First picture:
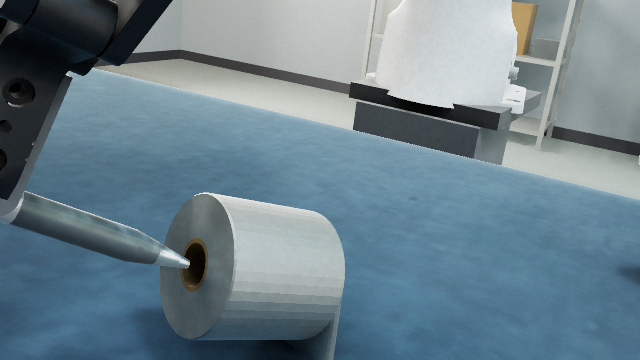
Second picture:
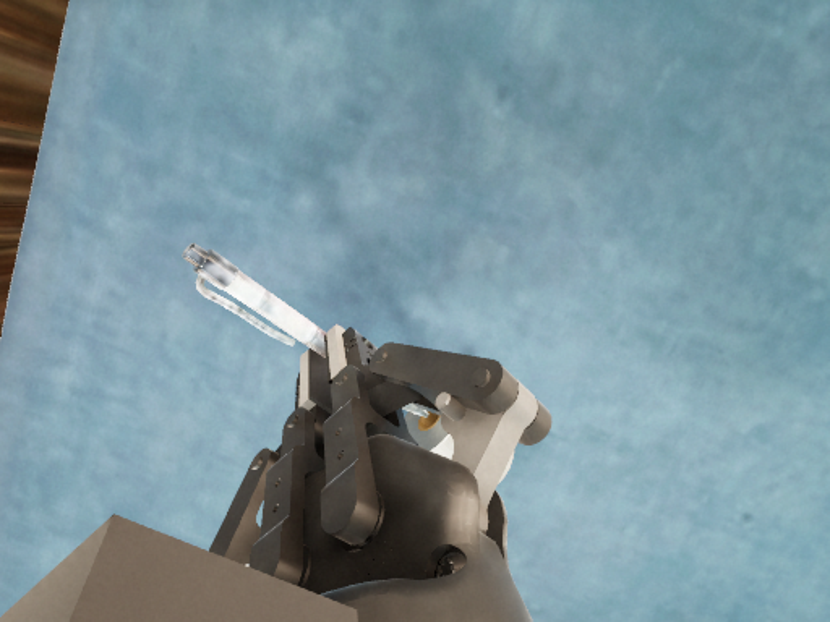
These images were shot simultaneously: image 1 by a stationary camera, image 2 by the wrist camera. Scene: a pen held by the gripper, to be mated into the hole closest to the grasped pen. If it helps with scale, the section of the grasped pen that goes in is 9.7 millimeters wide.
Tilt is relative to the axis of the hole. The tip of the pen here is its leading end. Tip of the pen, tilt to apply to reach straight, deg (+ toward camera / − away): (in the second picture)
12°

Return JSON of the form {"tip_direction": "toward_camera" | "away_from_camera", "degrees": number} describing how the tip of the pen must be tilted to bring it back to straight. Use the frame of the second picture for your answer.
{"tip_direction": "toward_camera", "degrees": 12}

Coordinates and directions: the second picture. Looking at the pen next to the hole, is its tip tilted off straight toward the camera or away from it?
Its tip is tilted off away from the camera.

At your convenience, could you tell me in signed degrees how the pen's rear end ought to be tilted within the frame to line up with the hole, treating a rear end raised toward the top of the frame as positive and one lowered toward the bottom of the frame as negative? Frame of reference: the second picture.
+4°

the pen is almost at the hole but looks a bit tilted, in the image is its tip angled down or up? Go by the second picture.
its tip is angled up.

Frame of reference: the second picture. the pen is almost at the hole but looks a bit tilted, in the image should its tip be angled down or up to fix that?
its tip should be angled down.
